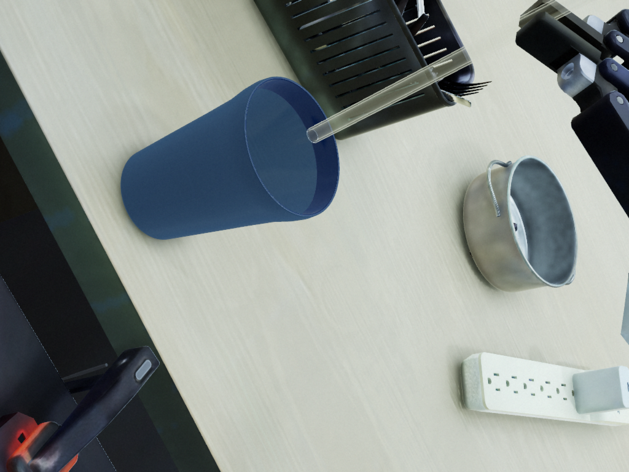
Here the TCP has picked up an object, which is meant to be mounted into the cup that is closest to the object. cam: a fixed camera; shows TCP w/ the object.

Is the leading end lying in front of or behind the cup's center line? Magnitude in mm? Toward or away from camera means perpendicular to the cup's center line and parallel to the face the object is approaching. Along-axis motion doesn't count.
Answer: in front, 2.9 mm
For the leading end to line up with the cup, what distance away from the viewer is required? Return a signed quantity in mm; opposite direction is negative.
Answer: 2.9
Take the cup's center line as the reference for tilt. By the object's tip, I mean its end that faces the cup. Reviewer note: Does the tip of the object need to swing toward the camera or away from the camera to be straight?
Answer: The tip needs to swing 5° toward the camera.
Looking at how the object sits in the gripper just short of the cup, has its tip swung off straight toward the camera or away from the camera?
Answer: Its tip has swung 5° away from the camera.
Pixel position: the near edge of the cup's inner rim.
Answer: (252, 161)
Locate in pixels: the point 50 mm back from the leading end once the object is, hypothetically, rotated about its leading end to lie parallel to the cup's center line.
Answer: (381, 111)
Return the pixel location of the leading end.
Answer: (312, 135)
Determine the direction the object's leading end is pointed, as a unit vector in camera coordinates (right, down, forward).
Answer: [-0.68, 0.29, 0.68]
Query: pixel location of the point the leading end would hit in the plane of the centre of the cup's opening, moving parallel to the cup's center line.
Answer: (290, 143)
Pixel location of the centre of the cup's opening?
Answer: (294, 146)
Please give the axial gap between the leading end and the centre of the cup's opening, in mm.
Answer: 17.0 mm
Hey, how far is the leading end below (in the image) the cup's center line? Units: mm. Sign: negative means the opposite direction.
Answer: -2.3
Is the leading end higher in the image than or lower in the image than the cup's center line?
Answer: higher
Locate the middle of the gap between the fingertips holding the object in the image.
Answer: (528, 18)
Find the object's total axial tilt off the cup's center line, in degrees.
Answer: 8 deg
